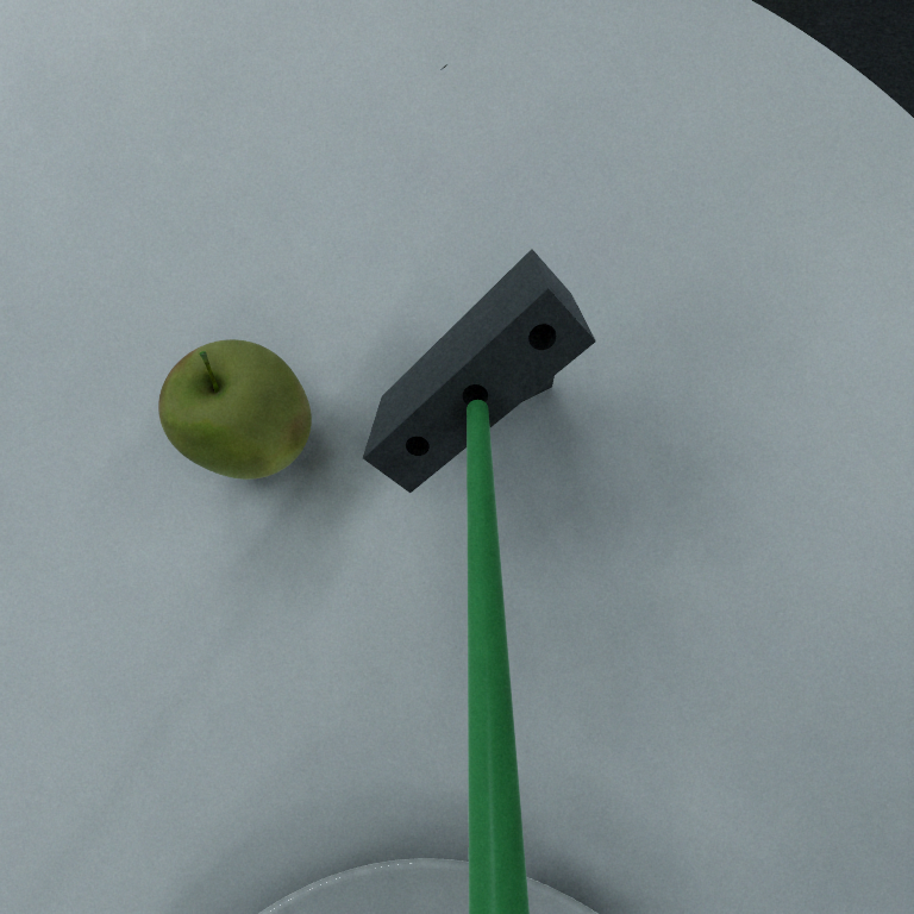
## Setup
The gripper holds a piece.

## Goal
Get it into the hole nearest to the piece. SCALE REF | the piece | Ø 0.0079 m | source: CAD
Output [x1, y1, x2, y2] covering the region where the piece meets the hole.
[420, 360, 540, 480]
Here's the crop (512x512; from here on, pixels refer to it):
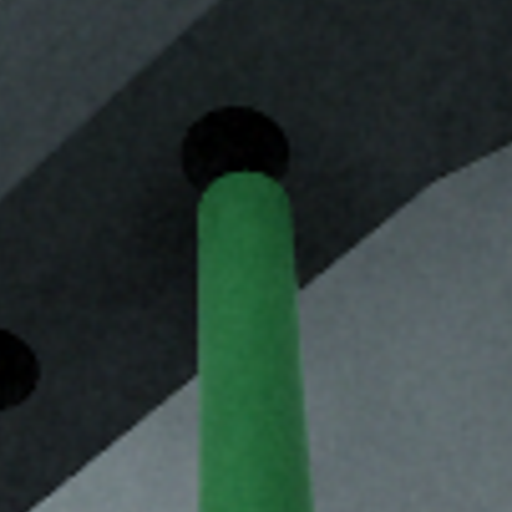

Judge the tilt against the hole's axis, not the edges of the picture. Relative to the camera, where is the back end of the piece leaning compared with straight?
Toward the camera

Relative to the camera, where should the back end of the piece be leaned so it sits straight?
Away from the camera

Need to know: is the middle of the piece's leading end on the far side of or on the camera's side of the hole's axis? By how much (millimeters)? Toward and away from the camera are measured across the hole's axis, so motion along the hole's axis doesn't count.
2.7 mm to the far side
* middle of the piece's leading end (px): [244, 212]
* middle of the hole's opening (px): [234, 155]
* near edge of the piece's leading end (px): [243, 171]
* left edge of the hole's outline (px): [180, 156]
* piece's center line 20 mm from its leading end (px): [249, 335]
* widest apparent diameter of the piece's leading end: 93 px
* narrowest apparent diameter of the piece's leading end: 82 px
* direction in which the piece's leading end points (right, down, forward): [0.01, -0.55, 0.83]
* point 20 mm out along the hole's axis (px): [235, 278]
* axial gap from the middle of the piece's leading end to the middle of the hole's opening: 5.2 mm
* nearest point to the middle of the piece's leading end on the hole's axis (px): [235, 185]
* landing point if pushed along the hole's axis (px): [243, 182]
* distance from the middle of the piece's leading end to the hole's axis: 2.8 mm
